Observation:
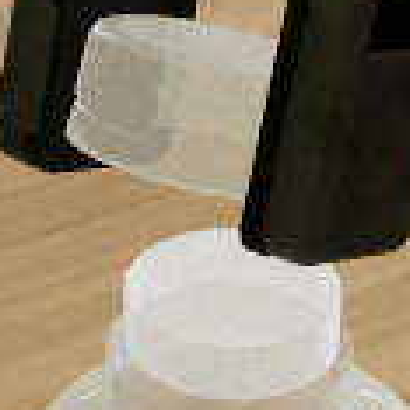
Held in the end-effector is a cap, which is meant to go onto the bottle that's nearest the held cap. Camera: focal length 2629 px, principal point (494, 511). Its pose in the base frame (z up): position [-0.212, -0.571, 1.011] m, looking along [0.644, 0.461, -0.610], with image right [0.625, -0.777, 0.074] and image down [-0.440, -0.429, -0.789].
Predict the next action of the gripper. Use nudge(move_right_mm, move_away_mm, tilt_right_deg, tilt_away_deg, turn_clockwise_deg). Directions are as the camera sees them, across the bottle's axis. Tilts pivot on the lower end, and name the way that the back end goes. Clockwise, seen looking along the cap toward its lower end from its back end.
nudge(2.8, -2.3, -11, -18, 0)
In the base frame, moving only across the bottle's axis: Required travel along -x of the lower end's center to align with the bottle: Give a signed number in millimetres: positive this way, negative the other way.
-0.2
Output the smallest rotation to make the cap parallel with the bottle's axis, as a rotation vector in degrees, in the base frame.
[4, -20, 0]
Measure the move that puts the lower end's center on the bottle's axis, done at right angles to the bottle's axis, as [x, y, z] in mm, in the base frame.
[0.2, -3.6, 0.0]
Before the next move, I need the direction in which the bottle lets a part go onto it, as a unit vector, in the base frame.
[0.00, 0.00, -1.00]
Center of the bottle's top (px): (233, 285)
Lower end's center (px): (206, 162)
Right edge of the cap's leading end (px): (345, 191)
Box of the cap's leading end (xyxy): [65, 120, 344, 205]
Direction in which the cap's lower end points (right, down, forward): [-0.23, 0.92, 0.31]
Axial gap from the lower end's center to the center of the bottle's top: 12.8 mm
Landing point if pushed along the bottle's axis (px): (205, 272)
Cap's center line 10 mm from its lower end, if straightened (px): (207, 71)
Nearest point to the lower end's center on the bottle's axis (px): (234, 175)
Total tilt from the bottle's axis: 21°
